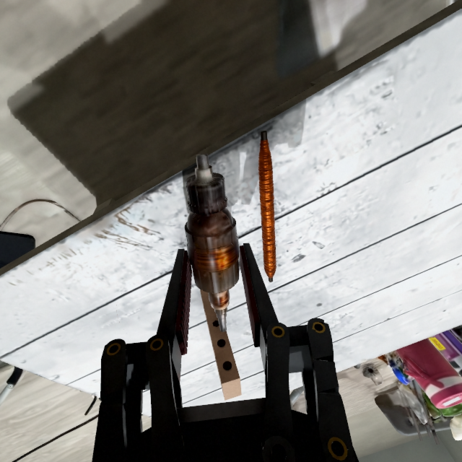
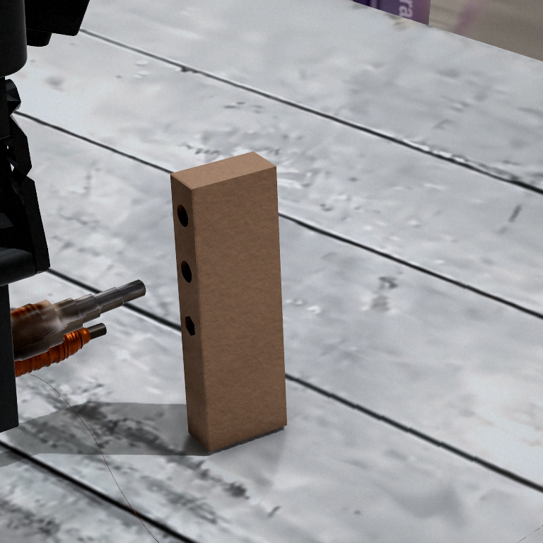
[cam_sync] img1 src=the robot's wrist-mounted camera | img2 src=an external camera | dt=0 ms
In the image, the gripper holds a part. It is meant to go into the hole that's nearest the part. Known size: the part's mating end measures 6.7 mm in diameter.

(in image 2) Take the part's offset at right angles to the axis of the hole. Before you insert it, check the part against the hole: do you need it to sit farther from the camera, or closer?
Closer

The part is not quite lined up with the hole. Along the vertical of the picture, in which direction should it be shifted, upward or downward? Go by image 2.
Upward

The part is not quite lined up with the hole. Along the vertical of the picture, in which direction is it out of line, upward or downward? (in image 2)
Downward

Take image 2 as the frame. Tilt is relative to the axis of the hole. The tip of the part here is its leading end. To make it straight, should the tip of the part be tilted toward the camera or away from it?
The tip should be tilted 4° away from the camera.

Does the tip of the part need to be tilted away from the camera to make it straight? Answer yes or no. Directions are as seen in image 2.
yes

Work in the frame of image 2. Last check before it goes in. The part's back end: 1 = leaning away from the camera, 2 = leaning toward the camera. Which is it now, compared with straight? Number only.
1

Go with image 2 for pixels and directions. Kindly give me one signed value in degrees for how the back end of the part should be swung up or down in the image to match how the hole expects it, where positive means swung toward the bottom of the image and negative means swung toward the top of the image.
-5°

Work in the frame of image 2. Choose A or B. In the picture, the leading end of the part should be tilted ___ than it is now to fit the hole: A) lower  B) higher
A

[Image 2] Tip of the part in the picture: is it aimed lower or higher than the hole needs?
higher
